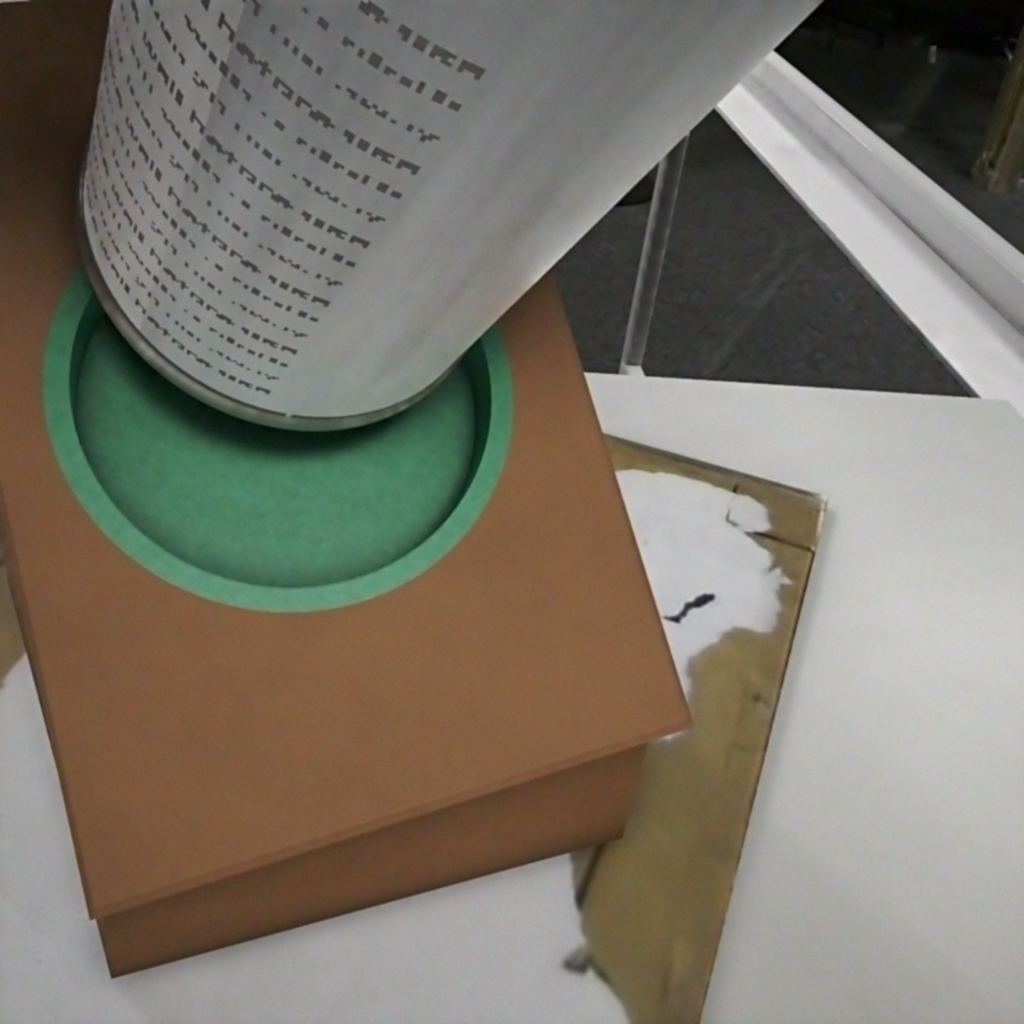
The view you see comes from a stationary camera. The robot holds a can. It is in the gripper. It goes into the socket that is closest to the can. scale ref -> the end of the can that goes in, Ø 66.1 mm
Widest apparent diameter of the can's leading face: 428 px
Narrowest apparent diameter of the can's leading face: 353 px
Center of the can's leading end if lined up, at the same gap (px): (294, 366)
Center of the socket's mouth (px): (290, 383)
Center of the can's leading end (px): (295, 235)
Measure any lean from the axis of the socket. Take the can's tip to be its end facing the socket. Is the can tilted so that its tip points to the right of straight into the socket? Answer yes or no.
no
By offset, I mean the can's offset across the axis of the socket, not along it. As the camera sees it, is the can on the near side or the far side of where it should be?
the far side
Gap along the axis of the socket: 0.008 m
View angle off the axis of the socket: 21°
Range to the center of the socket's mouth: 18.7 cm
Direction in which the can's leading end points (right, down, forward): [-0.41, 0.24, 0.88]
